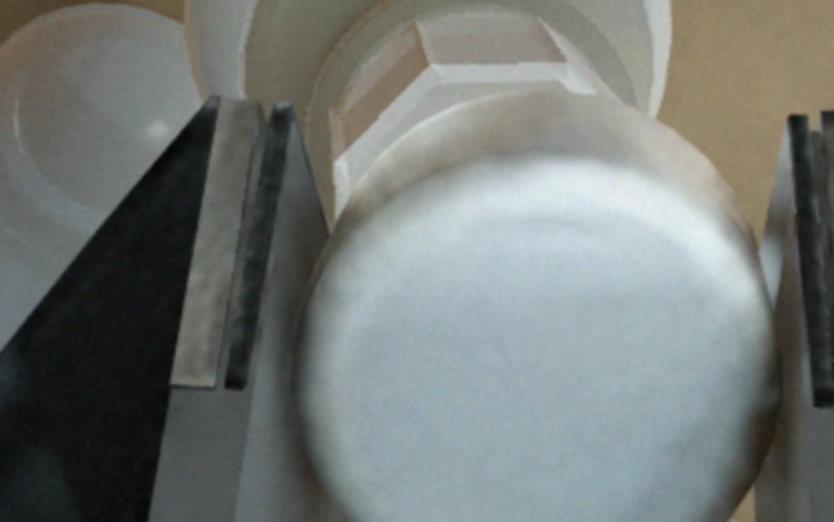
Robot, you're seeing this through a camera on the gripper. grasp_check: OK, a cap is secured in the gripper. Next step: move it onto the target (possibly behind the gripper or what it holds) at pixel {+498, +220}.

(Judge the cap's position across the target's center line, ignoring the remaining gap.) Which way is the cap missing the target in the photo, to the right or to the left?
It's missing it to the right.
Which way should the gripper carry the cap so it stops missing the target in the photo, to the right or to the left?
It should carry it to the left.
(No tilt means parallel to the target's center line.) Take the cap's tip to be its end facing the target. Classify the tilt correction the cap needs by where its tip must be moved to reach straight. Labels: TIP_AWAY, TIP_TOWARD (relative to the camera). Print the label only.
TIP_TOWARD
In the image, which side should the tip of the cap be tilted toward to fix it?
Left
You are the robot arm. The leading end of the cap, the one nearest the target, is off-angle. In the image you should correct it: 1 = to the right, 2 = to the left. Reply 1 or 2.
2
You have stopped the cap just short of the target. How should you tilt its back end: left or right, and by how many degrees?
Right, 9°
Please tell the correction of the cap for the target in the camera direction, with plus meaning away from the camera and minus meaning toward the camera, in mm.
-3.6 mm
